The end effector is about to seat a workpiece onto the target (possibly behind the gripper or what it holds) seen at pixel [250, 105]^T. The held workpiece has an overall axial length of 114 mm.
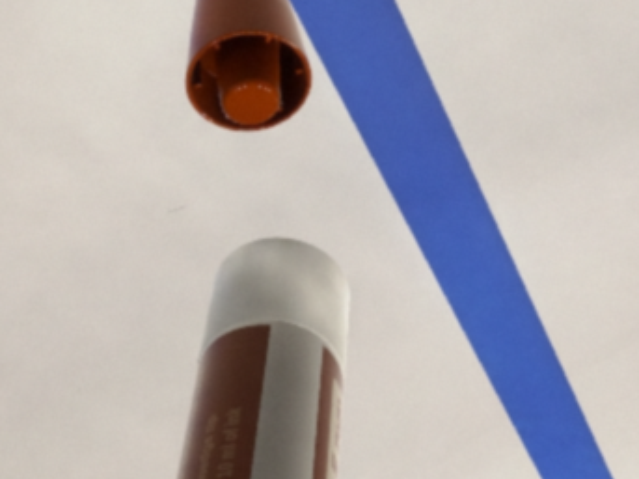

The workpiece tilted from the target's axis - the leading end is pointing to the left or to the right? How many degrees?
8 degrees right
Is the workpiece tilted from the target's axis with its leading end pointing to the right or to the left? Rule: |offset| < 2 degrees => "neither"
right
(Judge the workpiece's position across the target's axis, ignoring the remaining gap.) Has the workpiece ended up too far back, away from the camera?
Yes
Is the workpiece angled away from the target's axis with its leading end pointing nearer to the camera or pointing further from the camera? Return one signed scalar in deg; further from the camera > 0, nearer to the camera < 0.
9
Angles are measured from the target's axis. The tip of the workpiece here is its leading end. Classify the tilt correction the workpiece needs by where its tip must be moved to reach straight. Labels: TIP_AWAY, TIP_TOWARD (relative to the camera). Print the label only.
TIP_TOWARD
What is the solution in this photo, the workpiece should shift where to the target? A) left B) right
A
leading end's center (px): [281, 291]
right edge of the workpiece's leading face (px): [349, 291]
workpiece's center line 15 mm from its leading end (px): [271, 368]
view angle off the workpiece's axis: 38 degrees
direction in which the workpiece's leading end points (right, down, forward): [0.09, -0.58, 0.81]
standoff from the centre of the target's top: 35.6 mm
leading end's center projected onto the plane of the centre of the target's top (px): [264, 116]
